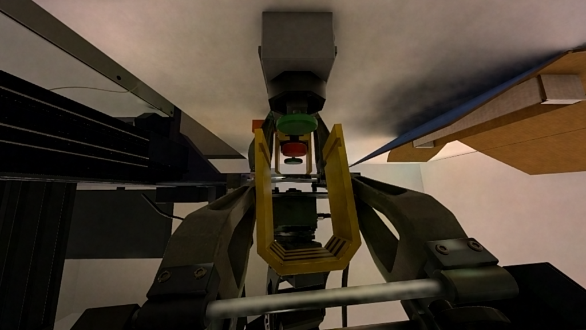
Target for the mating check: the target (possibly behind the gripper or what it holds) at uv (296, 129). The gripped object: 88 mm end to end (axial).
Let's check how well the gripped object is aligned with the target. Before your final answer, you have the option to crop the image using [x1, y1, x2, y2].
[150, 50, 400, 300]
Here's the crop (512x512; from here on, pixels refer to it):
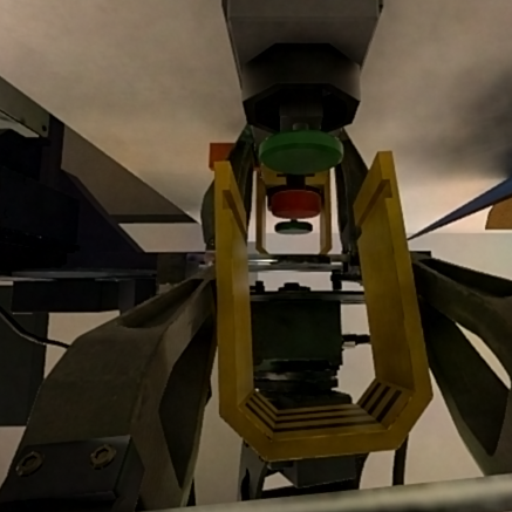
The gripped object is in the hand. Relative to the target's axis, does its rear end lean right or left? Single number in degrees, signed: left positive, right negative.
-4
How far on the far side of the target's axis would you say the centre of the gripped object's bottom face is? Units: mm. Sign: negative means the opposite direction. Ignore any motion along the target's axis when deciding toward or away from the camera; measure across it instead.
3.8
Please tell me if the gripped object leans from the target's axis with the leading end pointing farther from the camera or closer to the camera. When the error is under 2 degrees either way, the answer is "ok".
Farther
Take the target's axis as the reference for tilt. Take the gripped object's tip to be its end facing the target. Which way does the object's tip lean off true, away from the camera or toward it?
Away
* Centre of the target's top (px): (300, 162)
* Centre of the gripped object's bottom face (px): (301, 186)
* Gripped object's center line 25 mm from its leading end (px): (306, 248)
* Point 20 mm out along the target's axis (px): (301, 213)
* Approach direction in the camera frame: [-0.01, -0.99, 0.15]
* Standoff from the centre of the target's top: 8.5 mm
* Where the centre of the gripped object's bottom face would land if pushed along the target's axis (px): (301, 166)
